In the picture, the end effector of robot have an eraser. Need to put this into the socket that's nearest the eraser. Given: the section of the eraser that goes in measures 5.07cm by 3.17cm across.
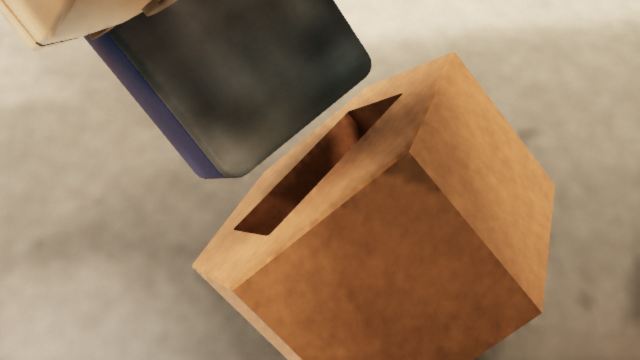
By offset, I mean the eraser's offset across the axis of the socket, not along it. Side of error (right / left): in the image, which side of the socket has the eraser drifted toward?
Right
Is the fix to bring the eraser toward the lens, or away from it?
Toward the lens, 3 mm.
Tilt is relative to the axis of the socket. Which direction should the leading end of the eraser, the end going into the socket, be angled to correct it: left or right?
right
